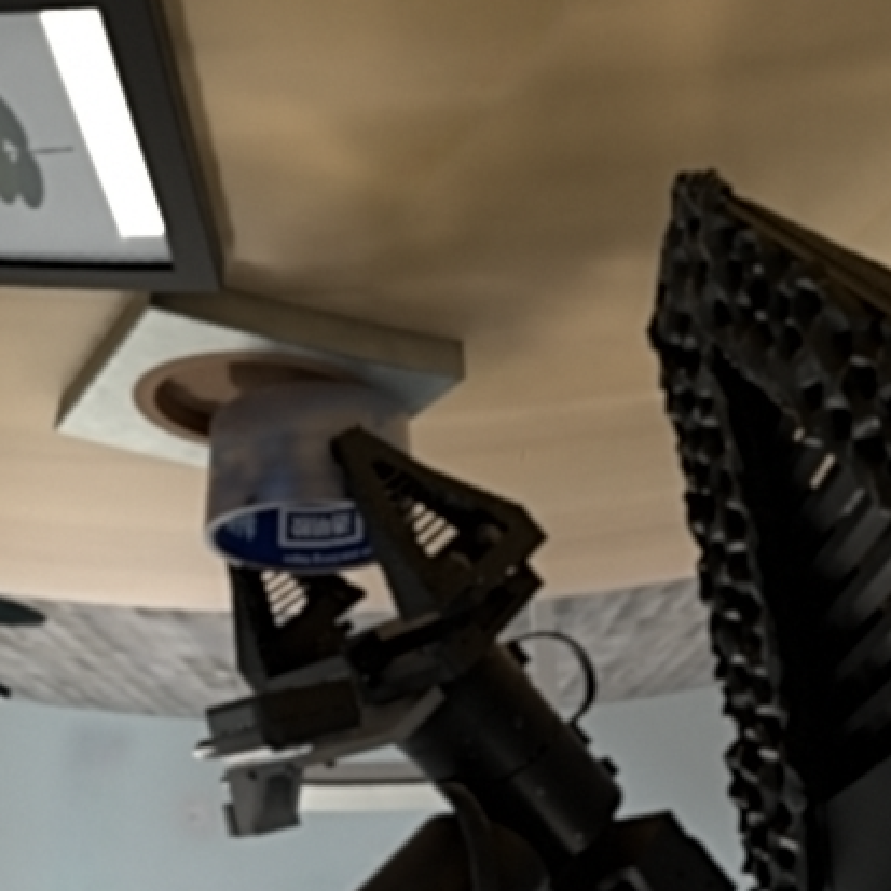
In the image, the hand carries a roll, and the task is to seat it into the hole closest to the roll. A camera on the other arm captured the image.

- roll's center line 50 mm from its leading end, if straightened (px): (305, 537)
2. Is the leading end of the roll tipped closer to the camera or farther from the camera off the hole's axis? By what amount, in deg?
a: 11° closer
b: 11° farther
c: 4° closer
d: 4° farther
d
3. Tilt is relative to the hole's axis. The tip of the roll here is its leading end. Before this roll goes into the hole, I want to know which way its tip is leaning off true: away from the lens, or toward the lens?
Away from the lens
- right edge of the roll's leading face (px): (409, 427)
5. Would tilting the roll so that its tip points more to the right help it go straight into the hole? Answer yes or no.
yes
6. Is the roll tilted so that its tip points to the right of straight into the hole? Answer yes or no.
no
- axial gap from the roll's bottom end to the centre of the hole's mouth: 4.5 mm
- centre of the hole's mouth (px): (255, 407)
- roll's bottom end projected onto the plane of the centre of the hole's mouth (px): (310, 420)
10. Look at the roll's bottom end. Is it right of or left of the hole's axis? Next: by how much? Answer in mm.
right, 23.2 mm
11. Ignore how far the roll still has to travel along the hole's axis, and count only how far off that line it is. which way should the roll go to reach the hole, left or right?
left
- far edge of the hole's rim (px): (255, 445)
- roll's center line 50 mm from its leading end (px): (309, 534)
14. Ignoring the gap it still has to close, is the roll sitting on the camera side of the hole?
No
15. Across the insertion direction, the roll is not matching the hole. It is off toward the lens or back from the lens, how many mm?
Back from the lens, 12.0 mm.
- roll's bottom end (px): (310, 429)
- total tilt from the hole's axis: 4°
